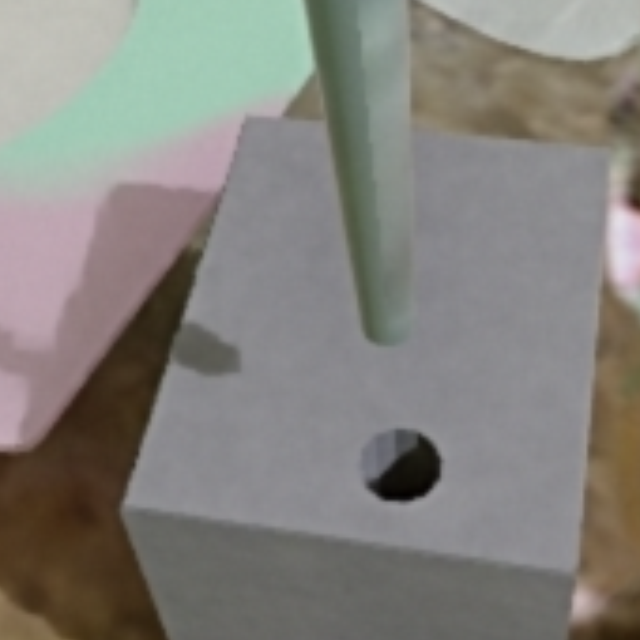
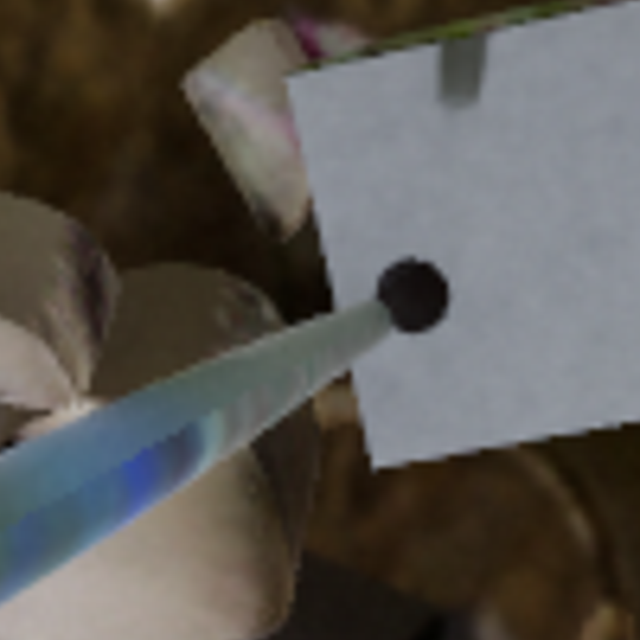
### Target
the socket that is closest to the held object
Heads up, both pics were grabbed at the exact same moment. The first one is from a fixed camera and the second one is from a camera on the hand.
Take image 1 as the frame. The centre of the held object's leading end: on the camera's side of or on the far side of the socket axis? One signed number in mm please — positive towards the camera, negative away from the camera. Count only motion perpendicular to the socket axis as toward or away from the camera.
-1
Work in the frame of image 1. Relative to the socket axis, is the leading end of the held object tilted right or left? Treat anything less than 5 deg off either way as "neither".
neither
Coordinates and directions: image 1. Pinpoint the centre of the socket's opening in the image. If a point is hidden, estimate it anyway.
[399, 464]
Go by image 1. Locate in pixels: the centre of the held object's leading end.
[387, 324]
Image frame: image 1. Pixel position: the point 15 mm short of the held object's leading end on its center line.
[374, 165]
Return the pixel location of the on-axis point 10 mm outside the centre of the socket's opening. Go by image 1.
[396, 390]
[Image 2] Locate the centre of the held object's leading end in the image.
[370, 322]
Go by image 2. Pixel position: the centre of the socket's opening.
[412, 296]
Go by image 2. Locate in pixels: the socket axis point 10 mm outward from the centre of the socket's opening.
[385, 314]
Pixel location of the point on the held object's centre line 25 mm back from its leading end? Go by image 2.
[289, 370]
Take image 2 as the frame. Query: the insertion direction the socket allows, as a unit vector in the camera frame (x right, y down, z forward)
[0.28, -0.15, 0.95]
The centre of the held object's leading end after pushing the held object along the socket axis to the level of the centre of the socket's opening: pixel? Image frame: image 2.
[417, 290]
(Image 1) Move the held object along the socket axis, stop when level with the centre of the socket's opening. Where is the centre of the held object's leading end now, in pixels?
[395, 458]
